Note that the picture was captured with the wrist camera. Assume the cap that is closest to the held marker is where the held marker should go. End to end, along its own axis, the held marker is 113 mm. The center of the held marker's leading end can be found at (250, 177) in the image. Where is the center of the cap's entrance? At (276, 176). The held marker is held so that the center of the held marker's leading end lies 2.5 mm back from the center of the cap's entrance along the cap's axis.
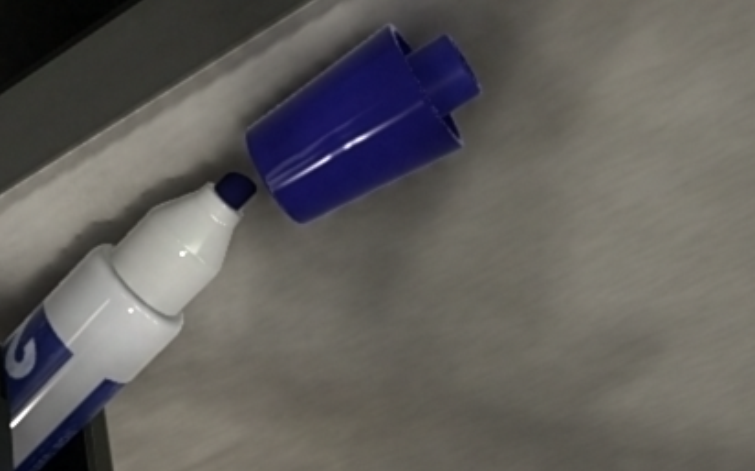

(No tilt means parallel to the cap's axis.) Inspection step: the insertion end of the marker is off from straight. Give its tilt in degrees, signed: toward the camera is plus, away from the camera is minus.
-5°

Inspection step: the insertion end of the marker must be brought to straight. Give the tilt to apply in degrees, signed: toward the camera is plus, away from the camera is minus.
5°

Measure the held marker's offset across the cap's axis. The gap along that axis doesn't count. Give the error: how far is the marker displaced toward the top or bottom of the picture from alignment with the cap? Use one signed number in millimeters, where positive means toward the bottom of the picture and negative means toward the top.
-2 mm

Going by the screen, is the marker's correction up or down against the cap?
The correction is down on the screen.
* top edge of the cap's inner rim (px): (250, 134)
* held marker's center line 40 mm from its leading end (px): (61, 369)
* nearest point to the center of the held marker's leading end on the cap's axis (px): (260, 185)
